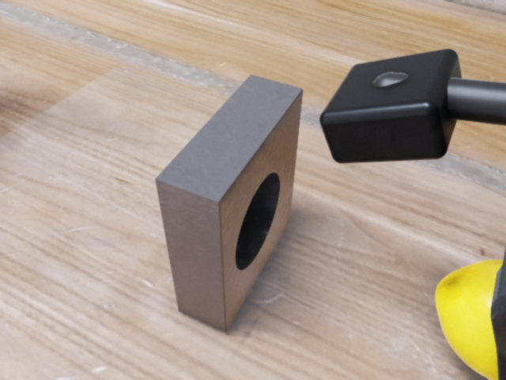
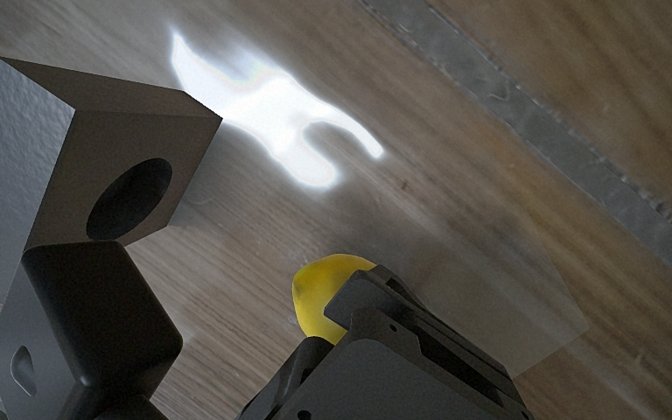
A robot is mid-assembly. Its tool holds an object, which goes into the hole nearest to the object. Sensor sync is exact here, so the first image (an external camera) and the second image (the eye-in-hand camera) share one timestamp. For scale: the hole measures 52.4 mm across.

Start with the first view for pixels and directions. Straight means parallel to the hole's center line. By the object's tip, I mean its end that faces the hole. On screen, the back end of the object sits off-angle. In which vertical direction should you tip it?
Up

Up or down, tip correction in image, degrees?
Down 7.1°

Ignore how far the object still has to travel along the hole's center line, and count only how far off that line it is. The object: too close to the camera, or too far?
Too far

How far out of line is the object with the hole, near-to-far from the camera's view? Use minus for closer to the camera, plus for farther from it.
+13.9 mm

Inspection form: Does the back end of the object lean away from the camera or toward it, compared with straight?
The back end leans 8.2° away from the camera.
